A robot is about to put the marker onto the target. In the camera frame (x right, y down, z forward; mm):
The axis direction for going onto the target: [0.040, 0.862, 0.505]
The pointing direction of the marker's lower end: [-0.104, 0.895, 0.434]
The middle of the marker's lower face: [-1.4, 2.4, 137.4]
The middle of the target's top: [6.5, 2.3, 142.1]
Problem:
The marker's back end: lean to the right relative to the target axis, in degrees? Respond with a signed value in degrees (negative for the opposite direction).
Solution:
8
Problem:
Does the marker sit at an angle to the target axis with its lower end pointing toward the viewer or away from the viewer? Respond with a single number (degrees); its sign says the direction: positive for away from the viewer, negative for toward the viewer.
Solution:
-4
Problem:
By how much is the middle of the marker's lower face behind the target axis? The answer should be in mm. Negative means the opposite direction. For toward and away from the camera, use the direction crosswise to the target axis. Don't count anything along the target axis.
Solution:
-4
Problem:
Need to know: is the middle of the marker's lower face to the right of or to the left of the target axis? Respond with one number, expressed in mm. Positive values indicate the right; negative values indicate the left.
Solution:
-8
